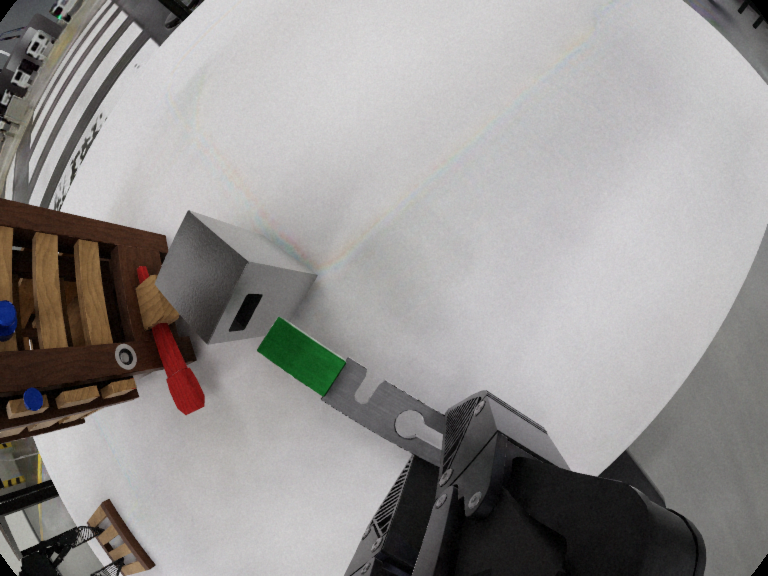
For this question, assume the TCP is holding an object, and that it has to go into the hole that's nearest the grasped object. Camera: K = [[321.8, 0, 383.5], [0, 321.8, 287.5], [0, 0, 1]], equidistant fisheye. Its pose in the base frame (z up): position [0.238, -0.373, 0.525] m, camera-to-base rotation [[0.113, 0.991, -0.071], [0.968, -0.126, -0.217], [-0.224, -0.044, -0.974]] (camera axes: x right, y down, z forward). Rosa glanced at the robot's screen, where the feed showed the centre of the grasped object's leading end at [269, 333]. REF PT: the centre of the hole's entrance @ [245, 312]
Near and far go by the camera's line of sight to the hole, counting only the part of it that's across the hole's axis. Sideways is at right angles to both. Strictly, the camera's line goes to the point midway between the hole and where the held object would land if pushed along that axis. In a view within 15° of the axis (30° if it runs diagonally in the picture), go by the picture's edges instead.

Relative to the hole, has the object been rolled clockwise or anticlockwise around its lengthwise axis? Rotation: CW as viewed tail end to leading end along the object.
clockwise
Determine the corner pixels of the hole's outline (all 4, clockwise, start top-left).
[247, 293], [263, 294], [244, 330], [227, 332]
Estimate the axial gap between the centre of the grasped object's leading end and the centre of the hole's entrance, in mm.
16
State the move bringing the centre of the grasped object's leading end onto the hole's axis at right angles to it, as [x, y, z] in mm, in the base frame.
[0.2, -0.2, -0.3]
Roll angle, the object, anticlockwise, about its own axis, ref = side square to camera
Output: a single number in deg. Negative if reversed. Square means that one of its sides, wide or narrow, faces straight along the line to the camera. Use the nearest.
8
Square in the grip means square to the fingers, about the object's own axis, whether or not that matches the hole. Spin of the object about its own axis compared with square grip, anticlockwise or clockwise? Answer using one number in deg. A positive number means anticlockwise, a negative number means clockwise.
-15
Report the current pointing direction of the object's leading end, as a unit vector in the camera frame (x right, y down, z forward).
[-0.84, -0.54, 0.04]
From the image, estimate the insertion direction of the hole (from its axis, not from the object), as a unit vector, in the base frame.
[-0.65, -0.76, 0.00]
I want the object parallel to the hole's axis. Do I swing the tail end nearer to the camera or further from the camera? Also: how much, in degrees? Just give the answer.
9° nearer
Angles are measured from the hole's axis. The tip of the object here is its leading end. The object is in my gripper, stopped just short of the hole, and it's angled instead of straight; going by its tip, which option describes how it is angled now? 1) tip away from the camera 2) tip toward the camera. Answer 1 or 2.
2
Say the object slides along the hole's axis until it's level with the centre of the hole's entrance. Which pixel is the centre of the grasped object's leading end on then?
[245, 312]
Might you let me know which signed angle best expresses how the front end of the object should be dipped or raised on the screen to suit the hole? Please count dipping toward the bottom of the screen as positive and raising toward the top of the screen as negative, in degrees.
-5°
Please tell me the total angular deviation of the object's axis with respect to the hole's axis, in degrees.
10
